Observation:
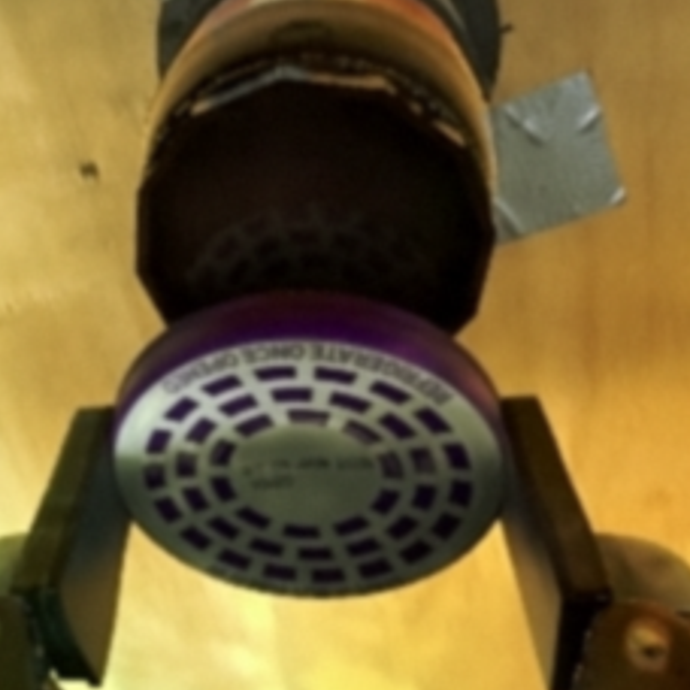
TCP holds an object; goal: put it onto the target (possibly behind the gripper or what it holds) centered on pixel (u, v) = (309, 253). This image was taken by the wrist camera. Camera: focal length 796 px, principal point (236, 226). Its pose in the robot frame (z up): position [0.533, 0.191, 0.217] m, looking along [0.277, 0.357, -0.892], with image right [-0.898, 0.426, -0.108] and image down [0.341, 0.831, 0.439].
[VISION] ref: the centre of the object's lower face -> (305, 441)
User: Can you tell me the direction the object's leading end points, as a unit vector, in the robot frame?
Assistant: [-0.04, -0.13, -0.99]

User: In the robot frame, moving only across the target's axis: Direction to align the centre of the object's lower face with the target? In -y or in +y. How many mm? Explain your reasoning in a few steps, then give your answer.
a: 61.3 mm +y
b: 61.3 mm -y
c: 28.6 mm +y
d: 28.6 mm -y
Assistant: Move right ≈ -0.9 mm, along [-0.90, 0.43, 0.00]
Move away from the camera ≈ -31.3 mm, along [0.43, 0.90, 0.00]
y: -0.9 × 0.43 + -31.3 × 0.9 = -28.6 mm
Final answer: d

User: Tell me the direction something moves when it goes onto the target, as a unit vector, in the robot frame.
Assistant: [0.00, 0.00, -1.00]

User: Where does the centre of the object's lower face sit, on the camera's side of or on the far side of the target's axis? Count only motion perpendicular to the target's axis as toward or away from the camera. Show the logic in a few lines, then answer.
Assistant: Leading end at (305, 441), target at (309, 253)
Gap along the axis ≈ 9.4 mm
Pushed straight on, it lands at (307, 405)
Its miss has a component of 151.6 px away from the camera
Scale that way ≈ 4.85 px/mm
Offset = 151.6 / 4.85 = 31.3 mm
Final answer: far side

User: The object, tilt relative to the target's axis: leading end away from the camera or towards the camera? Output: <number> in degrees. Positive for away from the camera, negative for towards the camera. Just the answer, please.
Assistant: -7

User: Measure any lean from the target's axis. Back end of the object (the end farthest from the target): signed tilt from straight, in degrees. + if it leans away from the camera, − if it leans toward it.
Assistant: 7°

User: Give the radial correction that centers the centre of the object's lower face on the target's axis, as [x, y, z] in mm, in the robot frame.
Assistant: [-12.6, -28.6, 0.0]

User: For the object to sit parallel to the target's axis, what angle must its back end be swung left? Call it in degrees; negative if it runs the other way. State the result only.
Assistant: 1

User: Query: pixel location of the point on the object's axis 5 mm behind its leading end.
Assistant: (305, 464)

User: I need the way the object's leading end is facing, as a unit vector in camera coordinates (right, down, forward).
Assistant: [0.09, -0.55, 0.83]

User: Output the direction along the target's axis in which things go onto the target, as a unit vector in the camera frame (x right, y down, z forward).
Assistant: [0.11, -0.44, 0.89]

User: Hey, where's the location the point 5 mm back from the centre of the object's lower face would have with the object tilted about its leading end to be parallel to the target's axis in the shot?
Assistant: (304, 461)
